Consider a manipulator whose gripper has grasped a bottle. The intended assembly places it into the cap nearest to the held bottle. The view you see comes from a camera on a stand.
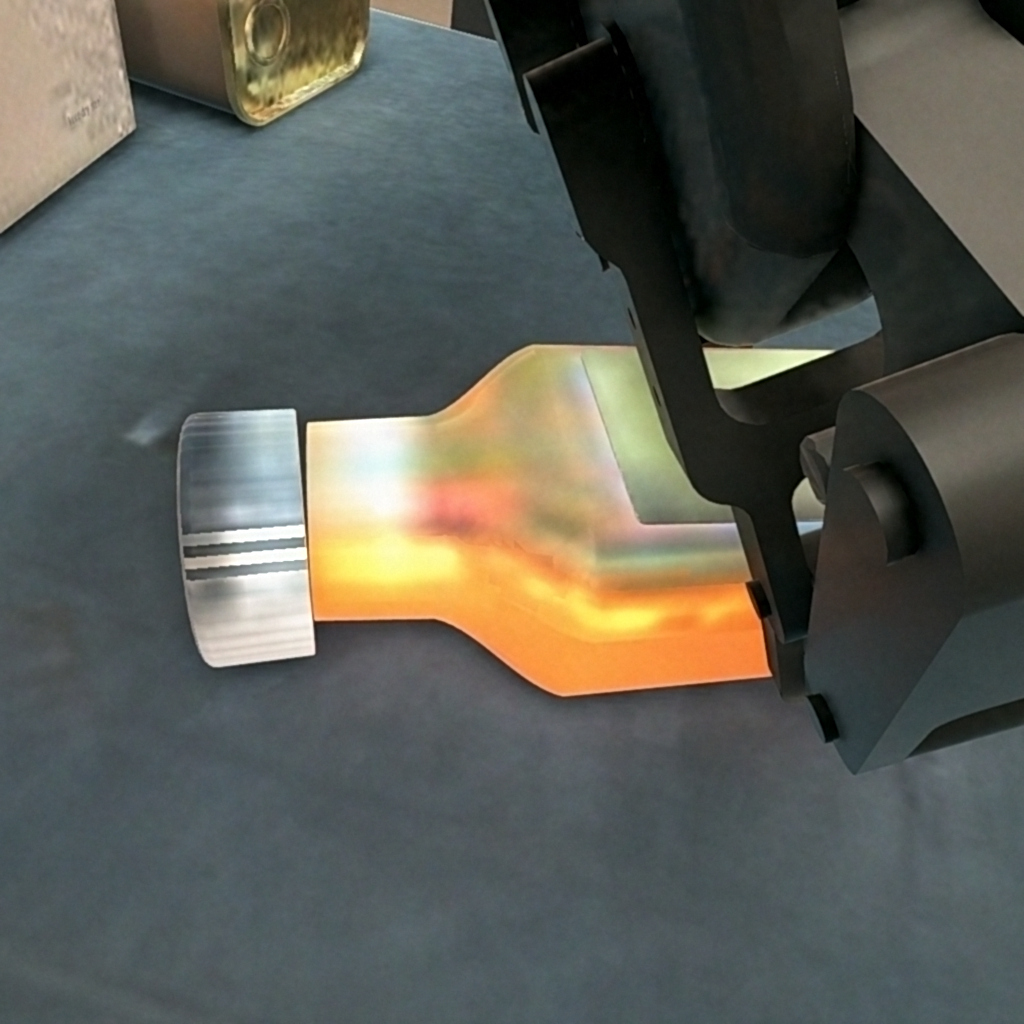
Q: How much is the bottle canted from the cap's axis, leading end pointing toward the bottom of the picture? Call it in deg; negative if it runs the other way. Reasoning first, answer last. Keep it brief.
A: Leading end at [311, 521]
50 mm back along its center line: [593, 511]
If it were straight, that would be at [588, 499]
The difference has a component of 12.2 px toward the bottom of the picture
At about 5.4 px/mm, that's 12.2 / 5.4 = 2.3 mm
Its back end leans asin(2.3 / 50) = 3° that way, so its leading end points toward the top of the picture
Final answer: -3
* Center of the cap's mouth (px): [304, 531]
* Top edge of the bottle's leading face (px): [308, 423]
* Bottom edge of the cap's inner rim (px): [314, 643]
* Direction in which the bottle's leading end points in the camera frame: [-0.97, 0.03, -0.23]
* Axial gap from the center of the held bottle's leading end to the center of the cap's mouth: 1.2 mm
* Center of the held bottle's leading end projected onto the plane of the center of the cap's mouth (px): [304, 522]
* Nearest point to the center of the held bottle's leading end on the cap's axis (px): [312, 530]
